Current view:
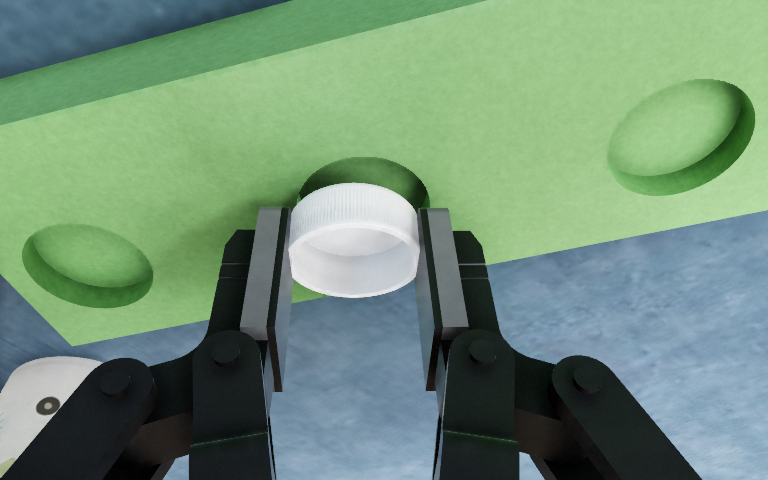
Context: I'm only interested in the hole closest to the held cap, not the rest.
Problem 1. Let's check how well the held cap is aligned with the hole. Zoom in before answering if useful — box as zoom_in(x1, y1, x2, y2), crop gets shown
zoom_in(220, 10, 520, 310)
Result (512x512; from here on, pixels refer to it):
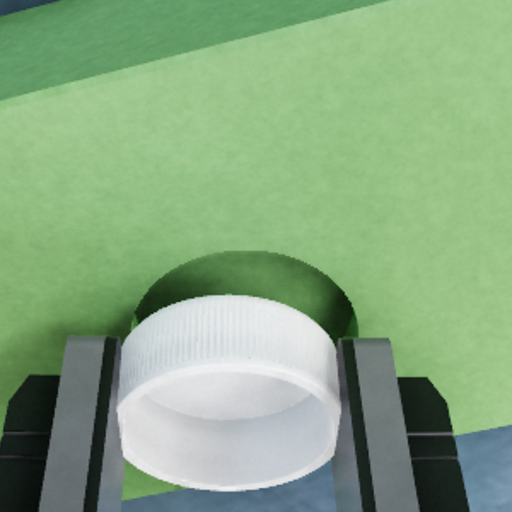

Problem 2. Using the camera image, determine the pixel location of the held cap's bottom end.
[228, 356]

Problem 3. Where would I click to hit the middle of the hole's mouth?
[245, 340]

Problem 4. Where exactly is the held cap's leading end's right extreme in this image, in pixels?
[335, 355]

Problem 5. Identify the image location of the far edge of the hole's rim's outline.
[245, 419]

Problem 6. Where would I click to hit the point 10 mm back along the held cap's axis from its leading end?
[228, 414]

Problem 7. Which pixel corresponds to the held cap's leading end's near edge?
[227, 287]

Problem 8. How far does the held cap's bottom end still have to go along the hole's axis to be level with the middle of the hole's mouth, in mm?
3 mm

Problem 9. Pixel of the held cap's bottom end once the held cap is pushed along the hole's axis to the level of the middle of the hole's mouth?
[228, 342]

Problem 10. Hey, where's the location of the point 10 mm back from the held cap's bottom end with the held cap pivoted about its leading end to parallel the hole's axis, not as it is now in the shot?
[228, 405]

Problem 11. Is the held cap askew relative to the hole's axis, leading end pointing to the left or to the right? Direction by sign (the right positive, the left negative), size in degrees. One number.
0

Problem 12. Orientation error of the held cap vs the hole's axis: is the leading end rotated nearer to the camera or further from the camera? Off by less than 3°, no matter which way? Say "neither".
Nearer

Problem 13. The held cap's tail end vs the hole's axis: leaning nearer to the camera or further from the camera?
Further

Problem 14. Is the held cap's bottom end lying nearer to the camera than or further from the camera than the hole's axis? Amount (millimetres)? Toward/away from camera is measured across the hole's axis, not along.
0 mm

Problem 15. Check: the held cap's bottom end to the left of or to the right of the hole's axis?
Left
